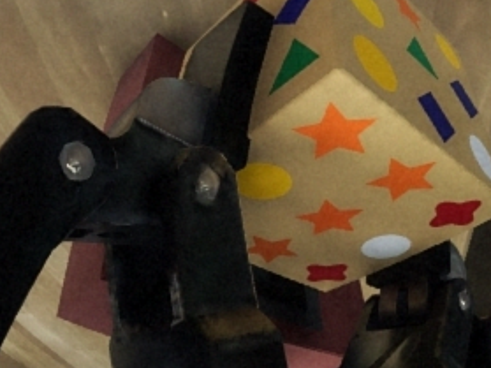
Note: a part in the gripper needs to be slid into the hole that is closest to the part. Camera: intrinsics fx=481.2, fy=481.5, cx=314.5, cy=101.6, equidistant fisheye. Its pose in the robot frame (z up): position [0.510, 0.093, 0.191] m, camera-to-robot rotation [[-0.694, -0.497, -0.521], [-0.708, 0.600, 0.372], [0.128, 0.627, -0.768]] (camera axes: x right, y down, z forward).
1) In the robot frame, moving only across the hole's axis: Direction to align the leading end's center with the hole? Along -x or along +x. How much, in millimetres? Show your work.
Move down in the image ≈ 5.6 mm, along [-0.80, 0.00, 0.60]
Move farther from the camera ≈ 10.8 mm, along [-0.60, 0.00, -0.80]
x: 5.6 × -0.8 + 10.8 × -0.6 = -11.0 mm
Answer: -x, 11.0 mm
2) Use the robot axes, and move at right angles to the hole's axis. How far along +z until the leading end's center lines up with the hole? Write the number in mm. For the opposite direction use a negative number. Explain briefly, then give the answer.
Move down in the image ≈ 5.6 mm, along [-0.80, 0.00, 0.60]
Move farther from the camera ≈ 10.8 mm, along [-0.60, 0.00, -0.80]
z: 5.6 × 0.6 + 10.8 × -0.8 = -5.3 mm
Answer: -5.3
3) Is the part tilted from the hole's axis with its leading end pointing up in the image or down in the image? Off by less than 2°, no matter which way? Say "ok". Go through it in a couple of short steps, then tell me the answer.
Leading end at (251, 171)
50 mm back along its center line: (396, 71)
If it were straight, that would be at (391, 54)
The difference has a component of 16.5 px down in the image
At about 4.39 px/mm, that's 16.5 / 4.39 = 3.8 mm
Its tail end leans asin(3.8 / 50) = 4° that way, so its leading end points up in the image
Answer: Up
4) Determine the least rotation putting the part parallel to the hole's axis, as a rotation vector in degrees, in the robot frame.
[8, 0, -1]
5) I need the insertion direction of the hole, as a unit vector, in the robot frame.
[0.00, 1.00, 0.00]
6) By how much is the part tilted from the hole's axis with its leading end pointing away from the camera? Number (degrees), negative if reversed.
+7
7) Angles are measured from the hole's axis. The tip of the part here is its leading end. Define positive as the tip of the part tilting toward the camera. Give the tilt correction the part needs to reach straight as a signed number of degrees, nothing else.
7
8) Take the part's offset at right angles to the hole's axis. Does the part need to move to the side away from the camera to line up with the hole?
Yes
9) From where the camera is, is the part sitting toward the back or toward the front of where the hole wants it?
front
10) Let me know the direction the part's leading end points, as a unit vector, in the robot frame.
[-0.01, 0.99, -0.14]
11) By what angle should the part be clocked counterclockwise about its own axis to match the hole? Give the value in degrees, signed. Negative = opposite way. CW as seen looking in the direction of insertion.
+1
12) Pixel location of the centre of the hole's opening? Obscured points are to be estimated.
(234, 209)
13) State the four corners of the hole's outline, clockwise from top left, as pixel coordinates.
(168, 106), (291, 180), (308, 314), (146, 251)
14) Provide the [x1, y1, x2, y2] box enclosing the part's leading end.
[140, 50, 325, 296]
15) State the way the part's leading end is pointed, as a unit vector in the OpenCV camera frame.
[-0.71, 0.51, 0.48]
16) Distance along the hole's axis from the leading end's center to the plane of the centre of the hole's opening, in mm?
21.1 mm
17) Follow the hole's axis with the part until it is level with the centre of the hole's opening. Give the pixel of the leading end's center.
(205, 208)
